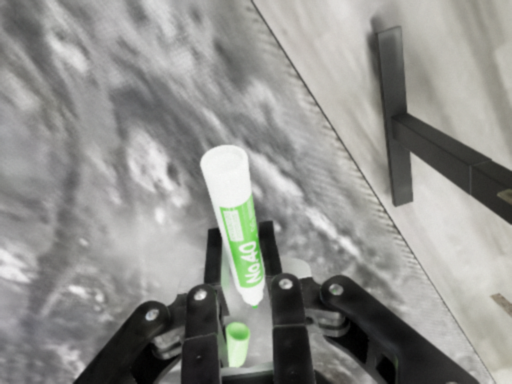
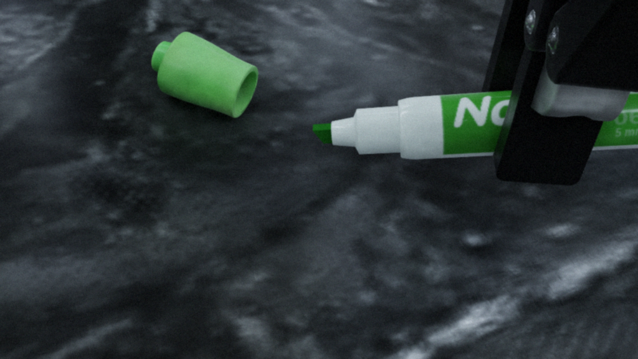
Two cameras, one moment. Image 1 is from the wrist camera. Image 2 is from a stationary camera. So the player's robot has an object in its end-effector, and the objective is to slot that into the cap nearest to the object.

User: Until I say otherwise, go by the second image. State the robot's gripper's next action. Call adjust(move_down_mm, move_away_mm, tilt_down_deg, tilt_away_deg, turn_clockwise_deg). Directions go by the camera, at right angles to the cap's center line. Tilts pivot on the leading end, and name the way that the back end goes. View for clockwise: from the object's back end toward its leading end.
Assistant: adjust(-2.5, 4.8, 27, -5, 0)
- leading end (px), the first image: (255, 306)
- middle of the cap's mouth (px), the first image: (238, 331)
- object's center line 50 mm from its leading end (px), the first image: (244, 258)
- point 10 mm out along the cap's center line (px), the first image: (241, 319)
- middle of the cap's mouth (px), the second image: (245, 92)
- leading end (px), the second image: (313, 131)
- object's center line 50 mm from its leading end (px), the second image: (502, 120)
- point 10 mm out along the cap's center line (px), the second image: (277, 106)
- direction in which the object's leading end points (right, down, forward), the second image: [-0.99, 0.05, 0.10]
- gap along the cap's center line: 23 mm
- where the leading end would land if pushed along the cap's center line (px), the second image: (237, 98)
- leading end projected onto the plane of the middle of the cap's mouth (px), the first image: (246, 333)
